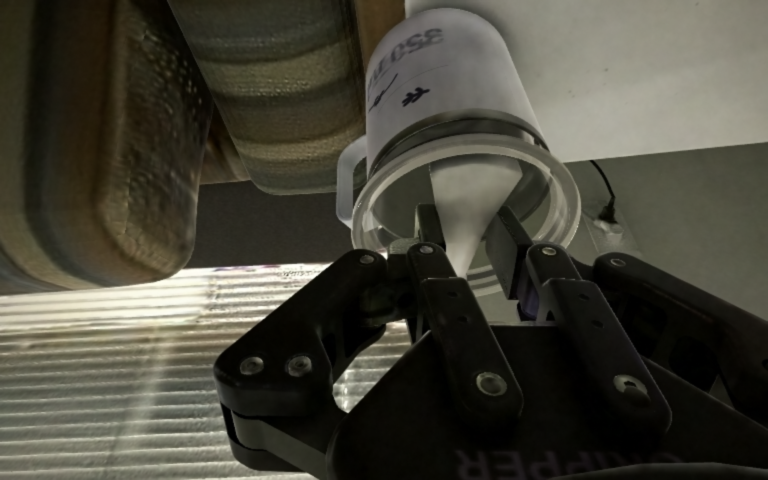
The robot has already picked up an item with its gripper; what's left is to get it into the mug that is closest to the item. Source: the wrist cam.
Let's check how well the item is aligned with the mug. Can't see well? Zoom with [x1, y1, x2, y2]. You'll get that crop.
[300, 0, 650, 350]
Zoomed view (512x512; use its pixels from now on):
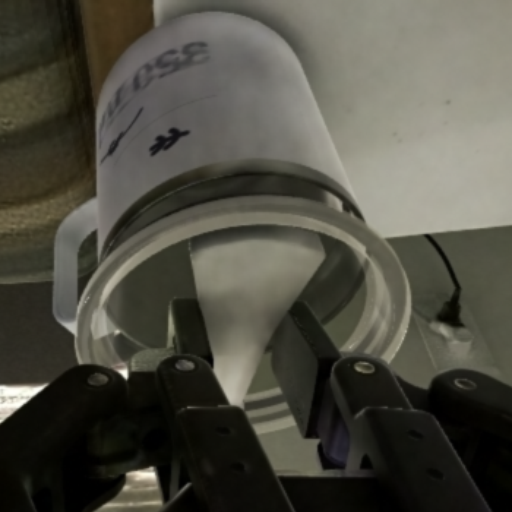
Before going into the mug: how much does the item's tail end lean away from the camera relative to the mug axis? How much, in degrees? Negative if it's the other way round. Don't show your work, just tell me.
-5
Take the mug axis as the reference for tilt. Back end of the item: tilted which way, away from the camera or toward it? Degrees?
Toward the camera, 5°
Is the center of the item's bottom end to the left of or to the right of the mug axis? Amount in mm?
1.6 mm left
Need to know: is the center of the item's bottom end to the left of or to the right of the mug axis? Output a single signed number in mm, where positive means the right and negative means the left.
-1.6
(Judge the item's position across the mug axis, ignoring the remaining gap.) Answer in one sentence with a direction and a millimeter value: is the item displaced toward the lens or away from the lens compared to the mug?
It is displaced 13.8 mm toward the lens.
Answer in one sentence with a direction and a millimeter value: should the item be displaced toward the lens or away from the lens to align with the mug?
It should be displaced 13.8 mm away from the lens.
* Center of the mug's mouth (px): (232, 283)
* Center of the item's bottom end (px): (233, 317)
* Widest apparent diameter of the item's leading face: 301 px
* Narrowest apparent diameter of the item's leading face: 209 px
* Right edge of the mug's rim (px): (367, 256)
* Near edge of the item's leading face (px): (209, 196)
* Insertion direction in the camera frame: [-0.03, -0.80, 0.60]
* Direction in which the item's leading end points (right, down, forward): [0.00, -0.75, 0.67]
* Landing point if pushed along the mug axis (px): (221, 255)
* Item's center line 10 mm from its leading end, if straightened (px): (238, 345)
